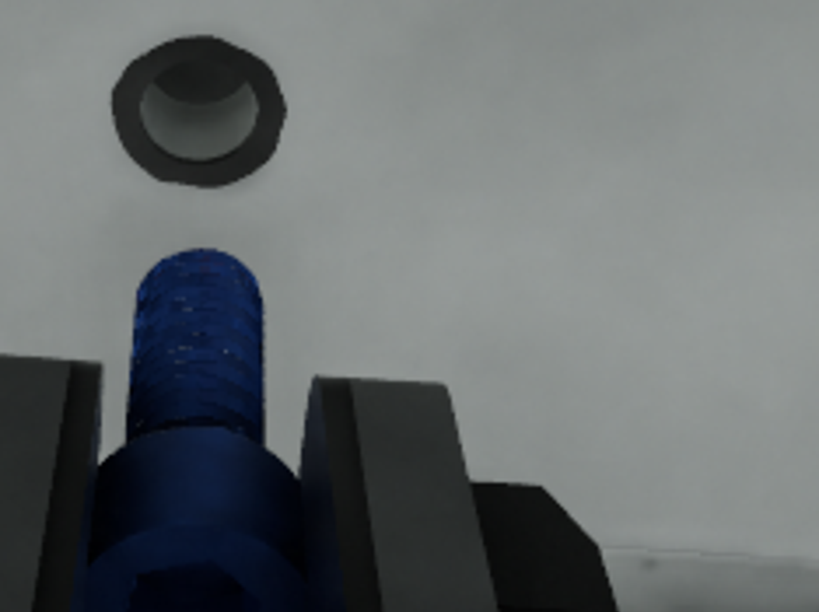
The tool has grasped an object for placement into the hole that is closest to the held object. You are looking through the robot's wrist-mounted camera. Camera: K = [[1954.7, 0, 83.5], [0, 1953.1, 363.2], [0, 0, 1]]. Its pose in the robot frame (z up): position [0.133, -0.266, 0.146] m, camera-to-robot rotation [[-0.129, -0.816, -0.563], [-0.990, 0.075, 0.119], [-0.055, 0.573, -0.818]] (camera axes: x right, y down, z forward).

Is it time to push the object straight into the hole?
Yes. It's lined up and straight, so slide it straight in.
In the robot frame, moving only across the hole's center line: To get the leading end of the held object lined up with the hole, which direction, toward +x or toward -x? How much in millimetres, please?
0 mm
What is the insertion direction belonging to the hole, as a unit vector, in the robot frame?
[0.00, 0.00, -1.00]
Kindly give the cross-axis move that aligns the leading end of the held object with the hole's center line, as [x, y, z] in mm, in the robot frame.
[-0.2, 0.3, 0.0]
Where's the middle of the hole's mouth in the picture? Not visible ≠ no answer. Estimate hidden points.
(198, 113)
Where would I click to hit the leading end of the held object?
(199, 301)
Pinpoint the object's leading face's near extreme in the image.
(200, 247)
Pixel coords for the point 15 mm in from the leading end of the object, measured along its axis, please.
(196, 450)
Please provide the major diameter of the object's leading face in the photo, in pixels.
129
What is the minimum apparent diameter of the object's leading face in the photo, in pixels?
104
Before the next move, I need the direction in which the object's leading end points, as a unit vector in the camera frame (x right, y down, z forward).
[0.06, -0.60, 0.80]
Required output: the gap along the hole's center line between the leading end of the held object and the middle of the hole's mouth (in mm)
26
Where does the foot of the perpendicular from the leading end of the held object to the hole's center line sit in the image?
(196, 304)
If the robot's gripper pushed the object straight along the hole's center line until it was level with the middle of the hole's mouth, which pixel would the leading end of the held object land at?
(202, 111)
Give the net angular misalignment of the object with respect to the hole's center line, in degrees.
1.8
